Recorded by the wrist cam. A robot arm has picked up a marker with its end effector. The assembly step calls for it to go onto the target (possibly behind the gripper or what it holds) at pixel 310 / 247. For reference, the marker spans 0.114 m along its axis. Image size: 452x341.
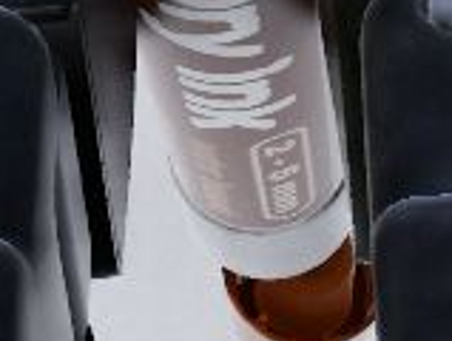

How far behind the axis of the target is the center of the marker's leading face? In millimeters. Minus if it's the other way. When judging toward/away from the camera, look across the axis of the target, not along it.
4.5
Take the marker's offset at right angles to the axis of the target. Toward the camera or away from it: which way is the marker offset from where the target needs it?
Away
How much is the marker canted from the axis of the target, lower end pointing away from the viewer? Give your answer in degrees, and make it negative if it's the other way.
5
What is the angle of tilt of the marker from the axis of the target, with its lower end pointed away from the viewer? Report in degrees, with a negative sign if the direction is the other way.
5
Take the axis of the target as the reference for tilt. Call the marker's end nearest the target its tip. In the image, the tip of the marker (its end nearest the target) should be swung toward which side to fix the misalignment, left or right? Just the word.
left
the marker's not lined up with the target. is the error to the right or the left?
to the left
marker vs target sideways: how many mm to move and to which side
4.7 mm, right
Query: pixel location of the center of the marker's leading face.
(270, 195)
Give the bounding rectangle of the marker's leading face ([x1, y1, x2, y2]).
[183, 113, 357, 280]
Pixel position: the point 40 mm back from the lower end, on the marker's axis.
(243, 54)
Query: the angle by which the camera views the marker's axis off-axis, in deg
18 degrees
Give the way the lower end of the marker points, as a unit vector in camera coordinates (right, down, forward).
[0.11, 0.38, 0.92]
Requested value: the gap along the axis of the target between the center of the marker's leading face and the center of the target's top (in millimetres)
1.6 mm
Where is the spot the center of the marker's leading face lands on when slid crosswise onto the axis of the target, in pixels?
(311, 241)
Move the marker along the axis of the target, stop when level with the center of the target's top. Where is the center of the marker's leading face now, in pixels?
(269, 201)
